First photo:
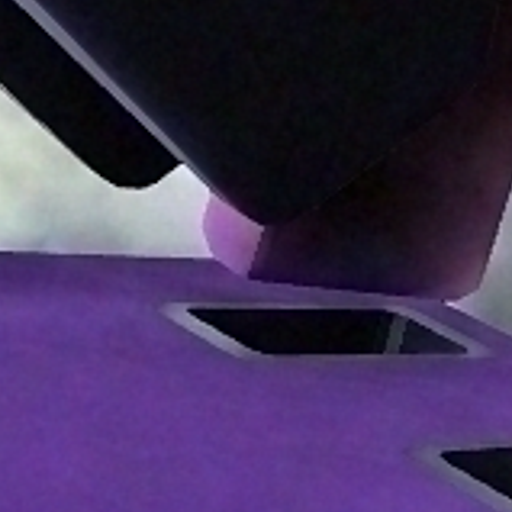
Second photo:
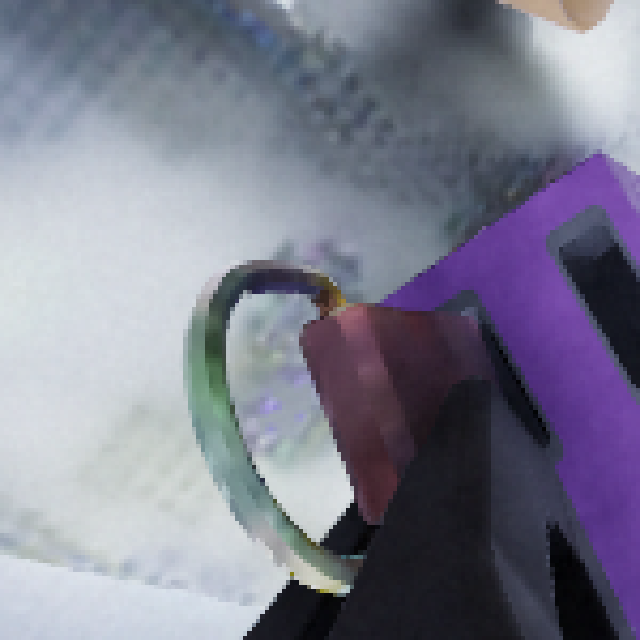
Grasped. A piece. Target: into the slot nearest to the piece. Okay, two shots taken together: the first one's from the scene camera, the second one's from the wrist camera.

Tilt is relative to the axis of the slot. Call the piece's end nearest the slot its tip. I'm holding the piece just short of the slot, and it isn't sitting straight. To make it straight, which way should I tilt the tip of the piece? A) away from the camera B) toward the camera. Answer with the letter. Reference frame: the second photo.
B
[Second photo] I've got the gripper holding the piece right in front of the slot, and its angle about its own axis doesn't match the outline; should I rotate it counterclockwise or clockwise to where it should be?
Rotate it 8° counterclockwise.
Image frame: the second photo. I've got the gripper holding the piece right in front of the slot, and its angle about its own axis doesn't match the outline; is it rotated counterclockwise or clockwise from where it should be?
It's rotated 8° clockwise from where it should be.
